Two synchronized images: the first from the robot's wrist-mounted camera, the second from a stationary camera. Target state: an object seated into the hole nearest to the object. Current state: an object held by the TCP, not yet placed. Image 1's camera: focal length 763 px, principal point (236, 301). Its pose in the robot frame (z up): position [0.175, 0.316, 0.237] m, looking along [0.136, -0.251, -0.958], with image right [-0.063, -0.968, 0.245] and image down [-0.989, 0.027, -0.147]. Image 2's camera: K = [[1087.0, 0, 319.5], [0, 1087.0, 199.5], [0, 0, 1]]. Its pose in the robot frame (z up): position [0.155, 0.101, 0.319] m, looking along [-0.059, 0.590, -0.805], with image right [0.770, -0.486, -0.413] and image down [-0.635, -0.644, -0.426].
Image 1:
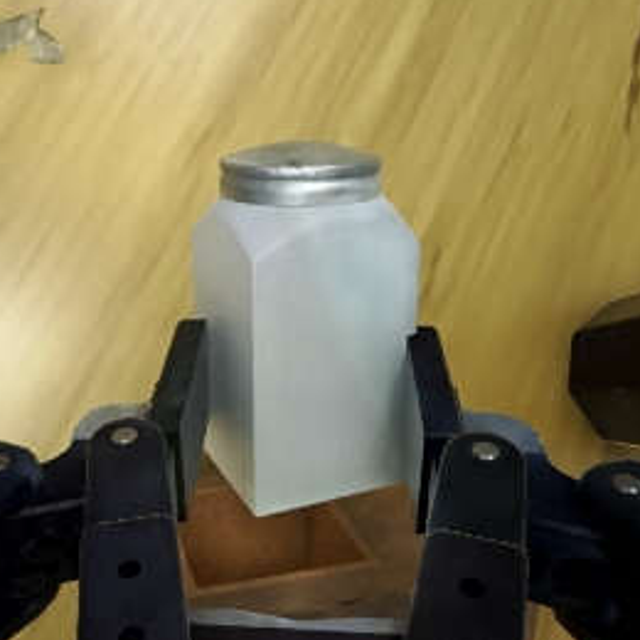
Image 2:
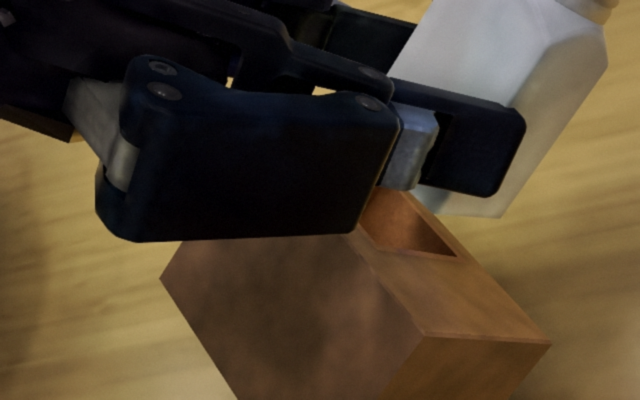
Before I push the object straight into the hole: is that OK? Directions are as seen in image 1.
No. Turn the object 6 deg clockwise, as seen from its tail end. Move the object 8 mm to the left. Then slide it straight in.

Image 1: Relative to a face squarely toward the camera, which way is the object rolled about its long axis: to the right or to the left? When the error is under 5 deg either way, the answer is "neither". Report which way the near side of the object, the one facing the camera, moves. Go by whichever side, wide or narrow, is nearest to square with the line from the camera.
Right

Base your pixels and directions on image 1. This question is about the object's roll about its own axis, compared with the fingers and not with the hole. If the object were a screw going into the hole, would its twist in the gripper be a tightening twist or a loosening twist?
It would be a loosening twist of 27 degrees.

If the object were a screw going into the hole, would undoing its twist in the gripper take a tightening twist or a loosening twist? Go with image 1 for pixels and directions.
It would take a tightening twist of 27 degrees.

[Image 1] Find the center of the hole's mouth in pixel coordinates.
(259, 527)

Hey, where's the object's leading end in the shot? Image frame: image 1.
(298, 461)

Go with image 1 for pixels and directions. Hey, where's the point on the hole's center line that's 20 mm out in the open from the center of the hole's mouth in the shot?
(259, 445)

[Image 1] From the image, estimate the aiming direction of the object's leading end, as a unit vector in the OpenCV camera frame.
[0.02, 0.96, 0.29]

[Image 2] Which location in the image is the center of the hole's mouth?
(382, 209)

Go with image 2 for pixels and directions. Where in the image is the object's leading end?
(425, 178)

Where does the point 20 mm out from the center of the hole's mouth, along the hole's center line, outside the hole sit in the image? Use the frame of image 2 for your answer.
(422, 152)

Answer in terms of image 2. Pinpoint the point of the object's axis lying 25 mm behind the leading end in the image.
(476, 101)

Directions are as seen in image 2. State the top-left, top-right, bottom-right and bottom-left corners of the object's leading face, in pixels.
(347, 135), (418, 146), (500, 220), (433, 215)

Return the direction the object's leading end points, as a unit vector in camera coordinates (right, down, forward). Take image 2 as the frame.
[-0.50, 0.79, 0.35]

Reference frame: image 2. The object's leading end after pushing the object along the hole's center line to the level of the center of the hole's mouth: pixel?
(391, 225)

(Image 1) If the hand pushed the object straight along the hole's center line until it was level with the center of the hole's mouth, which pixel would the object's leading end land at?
(296, 529)

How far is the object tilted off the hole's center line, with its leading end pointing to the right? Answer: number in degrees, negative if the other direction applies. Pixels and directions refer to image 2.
2

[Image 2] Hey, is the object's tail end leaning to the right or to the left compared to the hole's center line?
Left

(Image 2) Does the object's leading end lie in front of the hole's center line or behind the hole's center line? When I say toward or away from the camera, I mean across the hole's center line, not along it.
In front

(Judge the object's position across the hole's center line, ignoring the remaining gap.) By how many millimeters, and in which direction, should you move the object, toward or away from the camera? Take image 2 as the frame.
7 mm away from the camera
